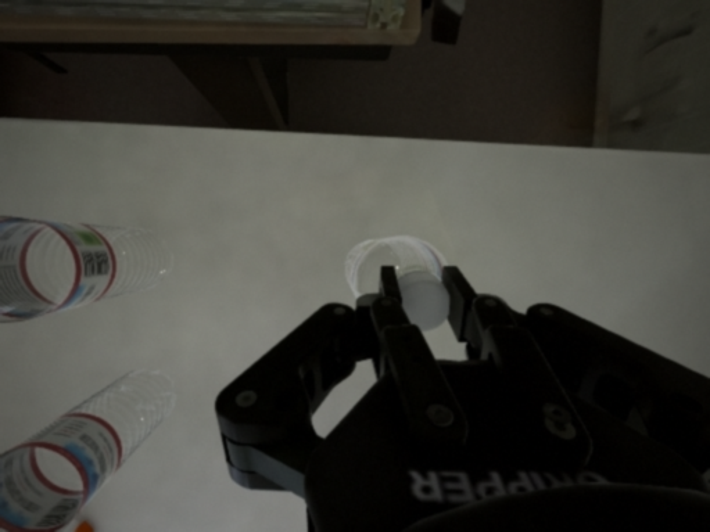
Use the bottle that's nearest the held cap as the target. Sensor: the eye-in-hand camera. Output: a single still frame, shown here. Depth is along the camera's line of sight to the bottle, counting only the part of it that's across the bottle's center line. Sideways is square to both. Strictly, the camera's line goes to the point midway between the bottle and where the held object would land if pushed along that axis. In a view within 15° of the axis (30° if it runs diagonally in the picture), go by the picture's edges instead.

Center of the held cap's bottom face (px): (417, 295)
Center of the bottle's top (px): (416, 291)
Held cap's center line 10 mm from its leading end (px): (420, 303)
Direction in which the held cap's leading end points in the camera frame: [0.01, -0.29, 0.96]
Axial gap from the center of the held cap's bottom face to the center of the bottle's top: 12 mm
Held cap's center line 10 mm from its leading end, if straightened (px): (422, 299)
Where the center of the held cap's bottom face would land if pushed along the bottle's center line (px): (411, 292)
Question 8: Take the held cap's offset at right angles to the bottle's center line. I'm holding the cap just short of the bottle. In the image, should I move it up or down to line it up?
up
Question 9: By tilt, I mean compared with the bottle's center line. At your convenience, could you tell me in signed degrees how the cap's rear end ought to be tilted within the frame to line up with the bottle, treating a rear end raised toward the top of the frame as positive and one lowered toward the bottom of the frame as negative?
+14°
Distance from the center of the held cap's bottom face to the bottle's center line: 3 mm
